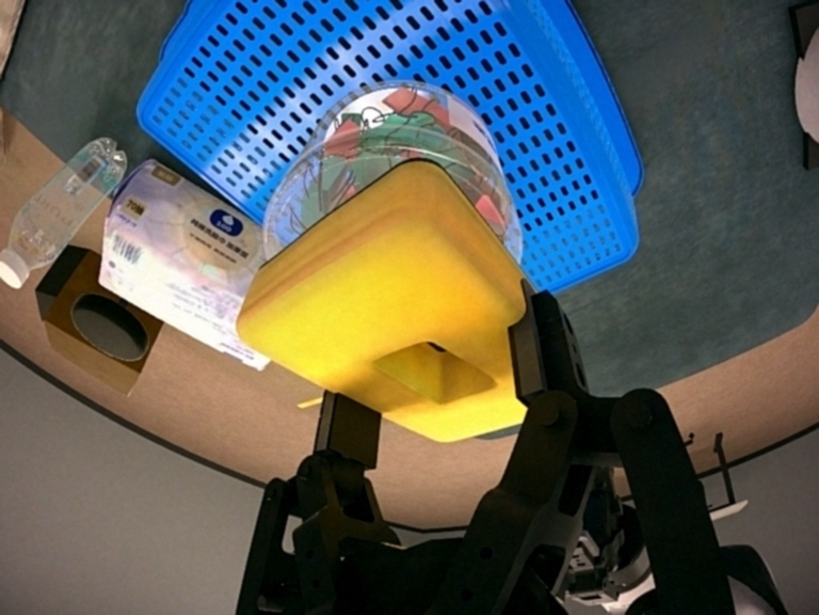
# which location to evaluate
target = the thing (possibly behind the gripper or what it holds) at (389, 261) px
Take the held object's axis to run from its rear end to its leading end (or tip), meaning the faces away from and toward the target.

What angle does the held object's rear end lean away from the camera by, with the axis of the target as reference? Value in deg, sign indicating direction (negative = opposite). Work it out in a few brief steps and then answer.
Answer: Leading end at (435, 316)
20 mm back along its center line: (437, 366)
If it were straight, that would be at (434, 364)
The difference has a component of 1.2 px farther from the camera
At about 1.68 px/mm, that's 1.2 / 1.68 = 0.7 mm
Its rear end leans asin(0.7 / 20) = 2° that way, so its leading end points closer to the camera
Final answer: 2

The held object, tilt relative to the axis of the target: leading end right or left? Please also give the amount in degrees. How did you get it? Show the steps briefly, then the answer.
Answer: Leading end at (435, 316)
20 mm back along its center line: (437, 366)
If it were straight, that would be at (434, 364)
The difference has a component of 2.7 px right
At about 3.11 px/mm, that's 2.7 / 3.11 = 0.9 mm
Its rear end leans asin(0.9 / 20) = 3° that way, so its leading end points left
Final answer: left, 3 deg

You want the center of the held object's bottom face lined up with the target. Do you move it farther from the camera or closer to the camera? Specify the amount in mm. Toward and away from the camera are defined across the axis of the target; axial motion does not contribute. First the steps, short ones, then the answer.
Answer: Leading end at (435, 316), target at (389, 261)
Gap along the axis ≈ 19.4 mm
Pushed straight on, it lands at (435, 277)
Its miss has a component of 12.8 px farther from the camera
Scale that way ≈ 1.91 px/mm
Offset = 12.8 / 1.91 = 6.7 mm
Final answer: closer, 6.7 mm

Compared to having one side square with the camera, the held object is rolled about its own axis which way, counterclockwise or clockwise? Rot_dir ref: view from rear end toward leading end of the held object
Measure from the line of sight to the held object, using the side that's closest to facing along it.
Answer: counterclockwise

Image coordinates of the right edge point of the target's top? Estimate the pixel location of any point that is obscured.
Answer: (520, 270)

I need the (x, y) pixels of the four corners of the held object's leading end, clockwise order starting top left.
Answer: (246, 274), (425, 144), (579, 347), (439, 397)

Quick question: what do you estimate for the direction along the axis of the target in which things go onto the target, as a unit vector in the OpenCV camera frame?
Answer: [0.05, -0.76, 0.65]
